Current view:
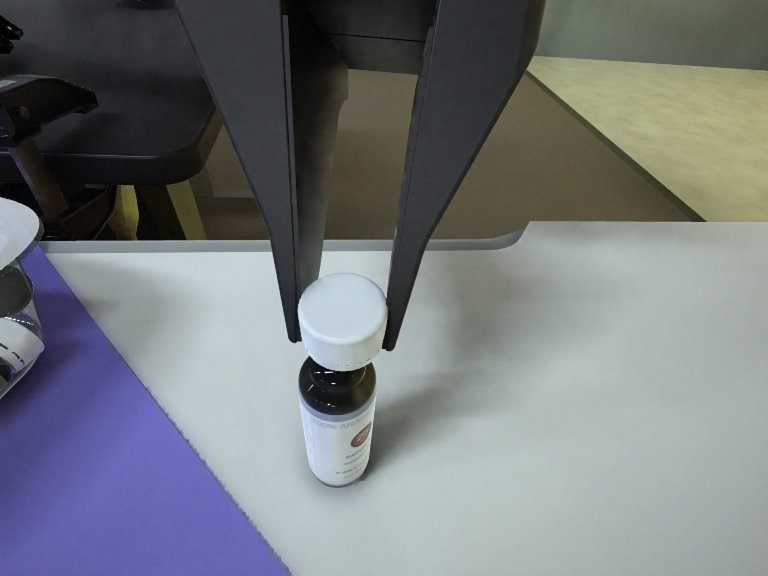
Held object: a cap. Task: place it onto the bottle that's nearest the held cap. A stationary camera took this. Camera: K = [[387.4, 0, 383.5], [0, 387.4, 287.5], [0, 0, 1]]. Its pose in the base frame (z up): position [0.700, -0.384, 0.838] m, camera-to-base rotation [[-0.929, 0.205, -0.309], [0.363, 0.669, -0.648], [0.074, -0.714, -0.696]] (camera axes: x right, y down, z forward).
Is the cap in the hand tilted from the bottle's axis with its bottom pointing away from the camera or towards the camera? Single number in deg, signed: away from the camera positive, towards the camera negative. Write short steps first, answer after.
Bottom at (344, 335)
10 mm back along its center line: (343, 313)
If it were straight, that would be at (344, 309)
The difference has a component of 3.1 px towards the camera
At about 3.05 px/mm, that's 3.1 / 3.05 = 1.0 mm
Its upper end leans asin(1.0 / 10) = 6° that way, so its bottom points away from the camera
Final answer: 6
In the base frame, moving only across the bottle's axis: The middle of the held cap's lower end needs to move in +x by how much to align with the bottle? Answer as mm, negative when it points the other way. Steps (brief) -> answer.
Move right ≈ -2.0 mm, along [-0.96, 0.29, 0.00]
Move away from the camera ≈ 0.5 mm, along [-0.29, -0.96, 0.00]
x: -2.0 × -0.96 + 0.5 × -0.29 = 1.8 mm
Final answer: 1.8
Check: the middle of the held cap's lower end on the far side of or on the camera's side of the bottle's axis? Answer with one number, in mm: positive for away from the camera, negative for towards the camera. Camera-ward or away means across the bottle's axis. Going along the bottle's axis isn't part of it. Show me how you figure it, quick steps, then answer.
Bottom at (344, 335), bottle at (337, 358)
Gap along the axis ≈ 10.8 mm
Pushed straight on, it lands at (344, 359)
Its miss has a component of 1.5 px towards the camera
Scale that way ≈ 2.95 px/mm
Offset = 1.5 / 2.95 = 0.5 mm
Final answer: -0.5
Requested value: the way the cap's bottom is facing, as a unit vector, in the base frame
[-0.06, -0.09, -0.99]
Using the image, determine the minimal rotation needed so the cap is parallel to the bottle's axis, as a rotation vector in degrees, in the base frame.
[5, -4, 0]
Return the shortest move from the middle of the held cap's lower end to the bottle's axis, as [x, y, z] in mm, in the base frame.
[1.7, -1.0, 0.0]
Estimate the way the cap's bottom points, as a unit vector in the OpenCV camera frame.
[-0.05, 0.64, 0.77]
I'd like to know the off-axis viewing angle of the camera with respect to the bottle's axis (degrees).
35 deg
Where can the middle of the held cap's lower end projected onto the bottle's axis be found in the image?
(337, 334)
